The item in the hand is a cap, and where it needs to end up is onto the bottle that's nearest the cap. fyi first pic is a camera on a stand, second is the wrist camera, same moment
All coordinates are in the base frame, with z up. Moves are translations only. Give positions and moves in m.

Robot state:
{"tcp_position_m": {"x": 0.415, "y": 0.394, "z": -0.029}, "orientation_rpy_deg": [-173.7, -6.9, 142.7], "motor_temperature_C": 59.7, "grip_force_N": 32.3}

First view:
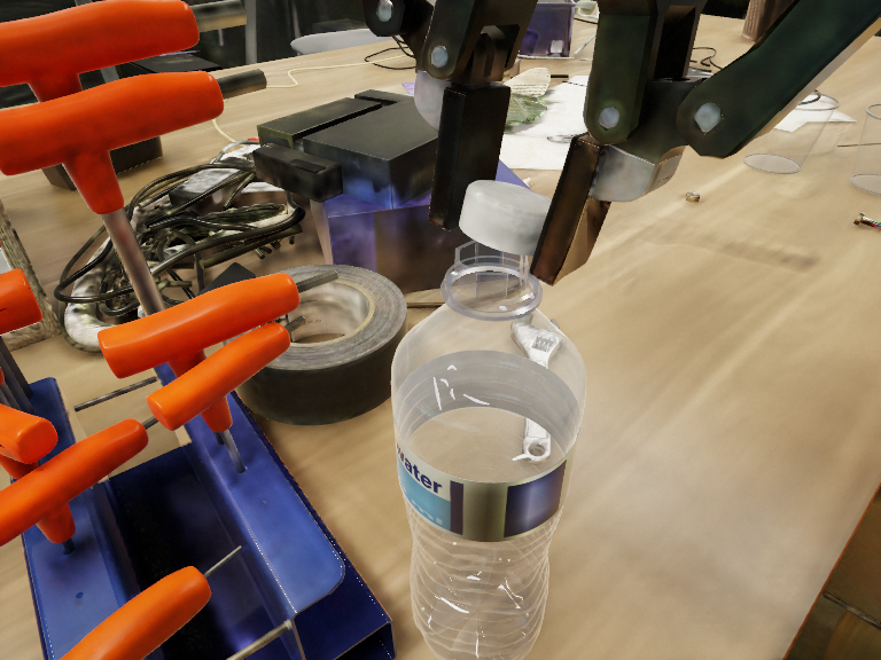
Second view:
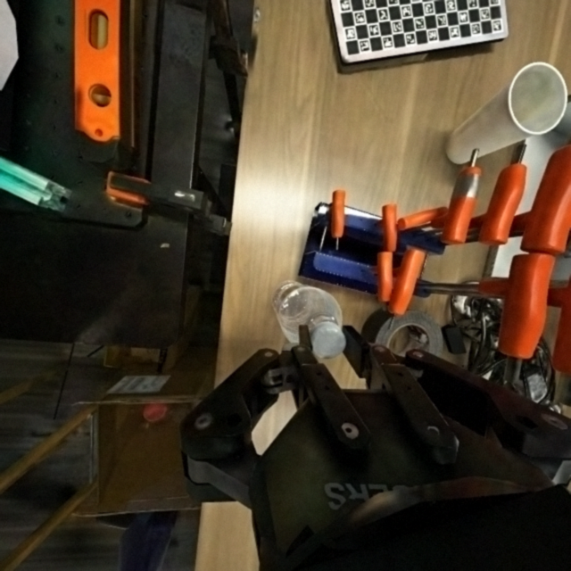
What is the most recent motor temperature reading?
59.7 C

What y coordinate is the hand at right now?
0.394
